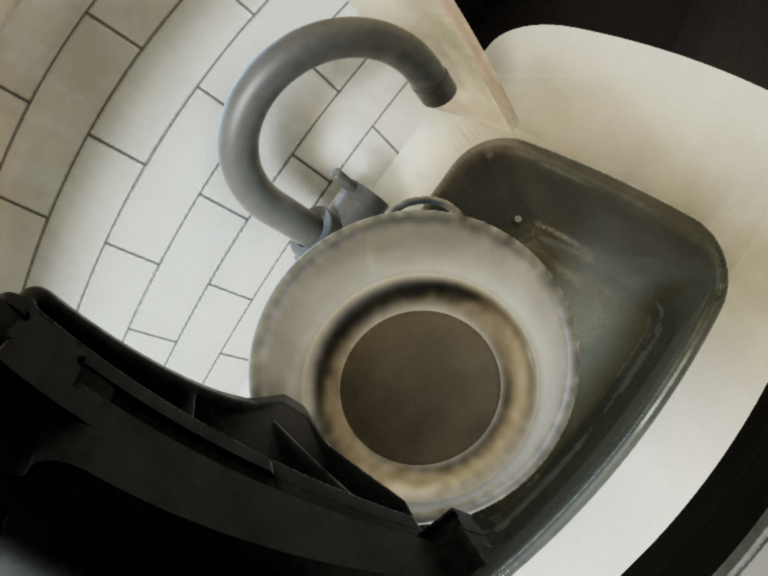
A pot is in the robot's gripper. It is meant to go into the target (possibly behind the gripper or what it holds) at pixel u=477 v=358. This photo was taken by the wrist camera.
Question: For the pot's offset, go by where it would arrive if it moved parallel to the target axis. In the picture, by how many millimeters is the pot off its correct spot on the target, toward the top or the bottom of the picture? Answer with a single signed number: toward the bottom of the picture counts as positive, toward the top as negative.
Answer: +20.1 mm
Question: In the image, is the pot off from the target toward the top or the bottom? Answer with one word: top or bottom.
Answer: bottom
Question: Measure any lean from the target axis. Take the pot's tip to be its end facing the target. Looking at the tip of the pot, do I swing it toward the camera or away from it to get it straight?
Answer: Toward
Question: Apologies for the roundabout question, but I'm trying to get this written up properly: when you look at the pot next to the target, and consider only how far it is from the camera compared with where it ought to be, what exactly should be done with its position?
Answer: Move it closer to the camera
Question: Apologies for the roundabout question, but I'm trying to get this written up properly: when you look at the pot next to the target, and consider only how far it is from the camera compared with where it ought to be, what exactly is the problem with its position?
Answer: It's too far from the camera
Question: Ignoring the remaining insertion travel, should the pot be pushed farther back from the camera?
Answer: No.
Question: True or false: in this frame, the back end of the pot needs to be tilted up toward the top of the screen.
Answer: False
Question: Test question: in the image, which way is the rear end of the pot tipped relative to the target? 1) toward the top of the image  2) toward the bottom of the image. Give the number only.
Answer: 1
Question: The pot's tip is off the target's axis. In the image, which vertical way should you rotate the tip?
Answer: Up
